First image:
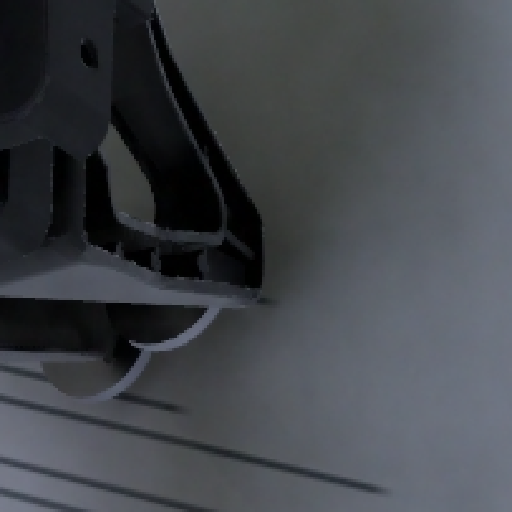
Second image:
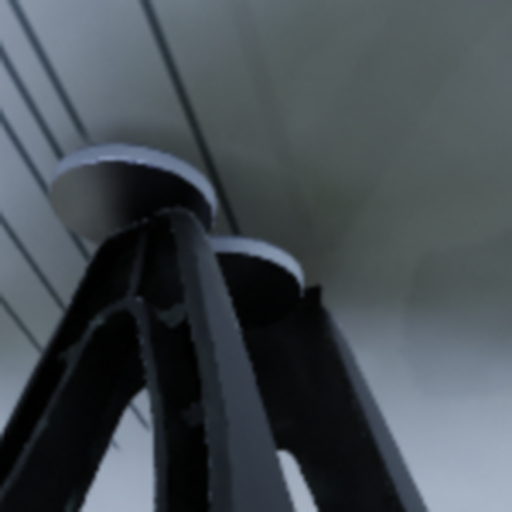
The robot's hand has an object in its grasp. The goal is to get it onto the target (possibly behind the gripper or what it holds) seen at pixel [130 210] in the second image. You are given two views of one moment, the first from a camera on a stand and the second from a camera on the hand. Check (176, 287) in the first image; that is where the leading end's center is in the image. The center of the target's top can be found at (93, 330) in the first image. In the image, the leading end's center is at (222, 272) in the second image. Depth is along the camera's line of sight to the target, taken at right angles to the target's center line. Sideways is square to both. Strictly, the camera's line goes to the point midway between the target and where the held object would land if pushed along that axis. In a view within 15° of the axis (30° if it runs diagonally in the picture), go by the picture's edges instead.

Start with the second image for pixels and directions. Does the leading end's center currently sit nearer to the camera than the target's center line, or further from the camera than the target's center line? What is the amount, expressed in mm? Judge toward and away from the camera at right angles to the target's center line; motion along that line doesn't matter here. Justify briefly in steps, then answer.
The second image: leading end at (222, 272), target at (130, 210)
The first image: leading end at (176, 287), target at (93, 330)
Let g be the gap along the axis, d the offset away from the second image's camera, and s the offset to the right in the second image
s ≈ 12.2 mm
In the second image it looks 5.5 mm out along the axis: 0.84 g + 0.55 d - 0.03 s = 5.5
In the first image it looks -7.7 mm out along the axis: 0.68 g - 0.72 d - 0.13 s = -7.7
Solving: g = 0.9 mm, d = 9.3 mm
=> 9.3 mm further

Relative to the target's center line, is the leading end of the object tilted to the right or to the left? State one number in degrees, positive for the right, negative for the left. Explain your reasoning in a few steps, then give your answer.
Leading end at (222, 272)
10 mm back along its center line: (221, 343)
If it were straight, that would be at (212, 343)
The difference has a component of 8.6 px to the right
At about 8.31 px/mm, that's 8.6 / 8.31 = 1.0 mm
Its tail end leans asin(1.0 / 10) = 6° that way, so its leading end points to the left
=> -6

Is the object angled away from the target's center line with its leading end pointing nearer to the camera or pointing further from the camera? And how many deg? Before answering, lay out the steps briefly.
If it were straight, the object would be seen about 59° from end-on
It's seen about 59° from end-on
Its tail end leans 59 - 59 = 0°
=> 0°
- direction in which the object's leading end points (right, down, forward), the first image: [0.57, 0.39, 0.72]
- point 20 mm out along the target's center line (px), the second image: (102, 361)
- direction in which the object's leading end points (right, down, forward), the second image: [0.03, -0.87, 0.49]
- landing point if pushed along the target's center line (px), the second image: (223, 266)
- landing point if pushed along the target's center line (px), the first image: (180, 289)

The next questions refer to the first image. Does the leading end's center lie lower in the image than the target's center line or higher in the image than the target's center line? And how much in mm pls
10.5 mm higher

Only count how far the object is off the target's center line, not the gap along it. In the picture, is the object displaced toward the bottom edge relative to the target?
No

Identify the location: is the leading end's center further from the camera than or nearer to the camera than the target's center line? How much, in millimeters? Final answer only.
11.2 mm nearer
